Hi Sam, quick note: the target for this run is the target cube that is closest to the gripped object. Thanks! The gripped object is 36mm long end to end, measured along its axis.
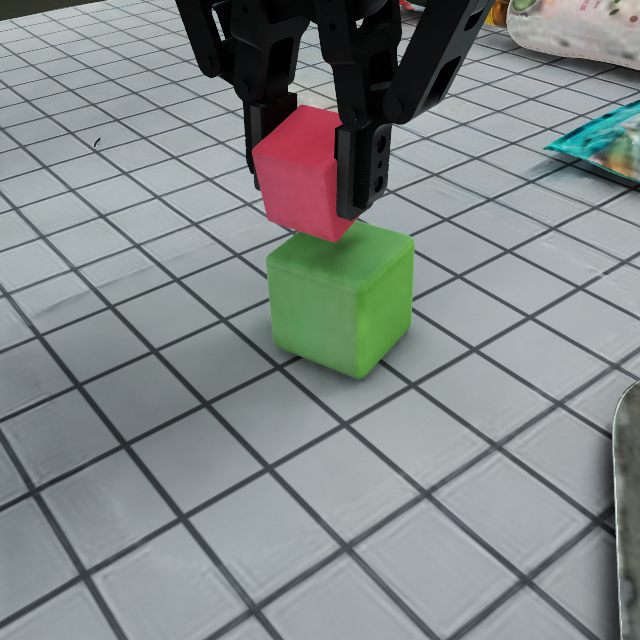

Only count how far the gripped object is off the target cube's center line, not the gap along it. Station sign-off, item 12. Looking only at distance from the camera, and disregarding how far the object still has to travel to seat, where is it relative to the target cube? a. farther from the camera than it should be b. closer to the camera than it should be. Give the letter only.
a
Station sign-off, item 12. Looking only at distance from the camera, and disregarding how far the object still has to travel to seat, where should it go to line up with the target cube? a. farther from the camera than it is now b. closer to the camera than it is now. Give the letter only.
b
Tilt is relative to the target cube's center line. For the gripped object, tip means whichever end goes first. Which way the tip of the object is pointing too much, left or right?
It points too much to the right.
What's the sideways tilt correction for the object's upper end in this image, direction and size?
Right, 5.3°
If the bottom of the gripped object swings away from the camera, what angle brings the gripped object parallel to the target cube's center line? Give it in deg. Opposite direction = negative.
-10.7
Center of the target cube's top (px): (340, 244)
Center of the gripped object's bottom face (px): (323, 207)
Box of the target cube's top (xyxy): [264, 209, 414, 286]
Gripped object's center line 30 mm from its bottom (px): (314, 148)
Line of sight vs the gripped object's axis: 51.6°
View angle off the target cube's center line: 59.2°
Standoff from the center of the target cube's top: 17 mm
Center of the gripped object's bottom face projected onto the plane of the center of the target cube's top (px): (325, 241)
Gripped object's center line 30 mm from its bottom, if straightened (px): (321, 140)
